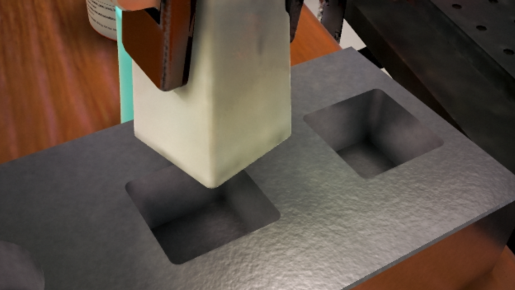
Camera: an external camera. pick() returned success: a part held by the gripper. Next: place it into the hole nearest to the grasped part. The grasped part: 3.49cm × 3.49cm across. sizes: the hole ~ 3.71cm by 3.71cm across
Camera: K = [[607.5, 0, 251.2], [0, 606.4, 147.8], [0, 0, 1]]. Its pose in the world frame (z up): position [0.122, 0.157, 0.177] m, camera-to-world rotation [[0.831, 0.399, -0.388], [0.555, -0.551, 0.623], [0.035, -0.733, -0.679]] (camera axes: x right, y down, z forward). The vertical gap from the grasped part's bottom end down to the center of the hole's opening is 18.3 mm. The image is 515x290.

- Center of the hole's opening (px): (201, 200)
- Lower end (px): (213, 135)
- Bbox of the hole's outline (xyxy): [122, 145, 284, 267]
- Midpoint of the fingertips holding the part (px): (209, 47)
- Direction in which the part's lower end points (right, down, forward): [-0.02, 0.76, 0.65]
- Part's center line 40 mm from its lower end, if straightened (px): (212, 20)
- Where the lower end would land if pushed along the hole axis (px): (213, 177)

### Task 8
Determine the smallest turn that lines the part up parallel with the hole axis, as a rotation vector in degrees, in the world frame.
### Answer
[1, 2, 0]

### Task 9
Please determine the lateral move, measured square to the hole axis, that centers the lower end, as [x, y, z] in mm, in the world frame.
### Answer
[2.8, -10.2, 0.0]

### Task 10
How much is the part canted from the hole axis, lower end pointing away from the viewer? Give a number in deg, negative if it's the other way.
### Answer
-2

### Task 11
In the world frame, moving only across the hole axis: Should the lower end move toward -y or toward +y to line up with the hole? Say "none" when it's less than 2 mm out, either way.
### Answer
-y

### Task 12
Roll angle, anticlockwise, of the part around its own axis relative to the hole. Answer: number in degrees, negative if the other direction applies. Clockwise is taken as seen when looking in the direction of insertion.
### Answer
15

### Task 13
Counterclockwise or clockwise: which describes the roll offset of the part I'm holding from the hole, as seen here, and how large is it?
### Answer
Counterclockwise, 15°.

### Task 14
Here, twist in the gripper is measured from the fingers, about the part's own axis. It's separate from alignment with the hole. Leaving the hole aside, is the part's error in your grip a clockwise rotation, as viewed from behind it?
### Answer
No

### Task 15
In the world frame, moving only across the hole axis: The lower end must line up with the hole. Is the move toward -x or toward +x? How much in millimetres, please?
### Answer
+x, 3 mm

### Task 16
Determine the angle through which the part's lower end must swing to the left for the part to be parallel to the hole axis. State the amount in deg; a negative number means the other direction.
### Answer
1

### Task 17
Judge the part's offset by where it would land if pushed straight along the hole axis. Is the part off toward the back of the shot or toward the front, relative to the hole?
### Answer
Toward the back

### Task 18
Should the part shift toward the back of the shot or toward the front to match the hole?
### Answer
Toward the front

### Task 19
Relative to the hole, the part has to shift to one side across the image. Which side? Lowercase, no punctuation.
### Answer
left

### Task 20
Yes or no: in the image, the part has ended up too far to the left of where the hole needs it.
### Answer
No
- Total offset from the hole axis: 11 mm
